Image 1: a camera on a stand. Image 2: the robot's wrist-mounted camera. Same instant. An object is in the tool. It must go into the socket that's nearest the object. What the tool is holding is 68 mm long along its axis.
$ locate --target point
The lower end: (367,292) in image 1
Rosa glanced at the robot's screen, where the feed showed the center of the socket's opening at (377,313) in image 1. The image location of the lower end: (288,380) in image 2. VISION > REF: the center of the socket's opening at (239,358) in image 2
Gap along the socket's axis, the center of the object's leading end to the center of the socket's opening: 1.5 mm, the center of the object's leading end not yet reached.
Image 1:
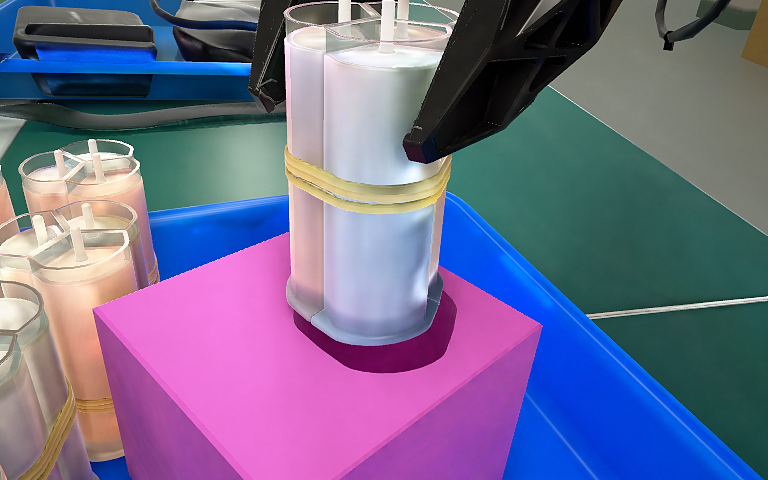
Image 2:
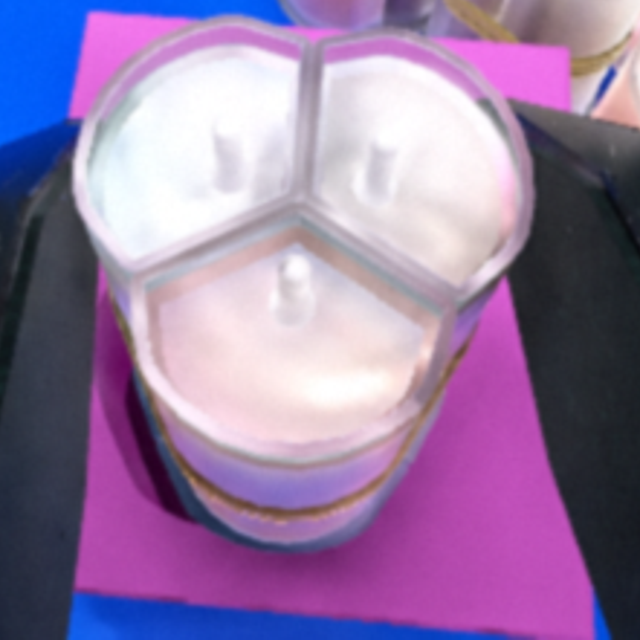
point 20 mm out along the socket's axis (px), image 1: (384,241)
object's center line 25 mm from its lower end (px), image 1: (370,201)
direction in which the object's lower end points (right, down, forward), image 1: [-0.05, 0.85, 0.53]
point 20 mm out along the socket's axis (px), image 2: (232,321)
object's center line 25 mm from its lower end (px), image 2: (291,330)
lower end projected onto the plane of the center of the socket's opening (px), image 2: (288,382)
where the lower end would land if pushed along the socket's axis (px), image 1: (366,297)

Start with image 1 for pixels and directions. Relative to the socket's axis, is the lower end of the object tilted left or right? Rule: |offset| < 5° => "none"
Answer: none

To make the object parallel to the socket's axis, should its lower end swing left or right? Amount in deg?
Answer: 1.3° left

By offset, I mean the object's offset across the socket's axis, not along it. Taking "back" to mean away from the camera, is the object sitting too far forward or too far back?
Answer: too far back

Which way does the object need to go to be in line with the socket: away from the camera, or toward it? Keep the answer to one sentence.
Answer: It needs to go toward the camera.

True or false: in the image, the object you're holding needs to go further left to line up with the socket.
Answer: False

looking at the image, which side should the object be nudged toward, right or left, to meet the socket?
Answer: right
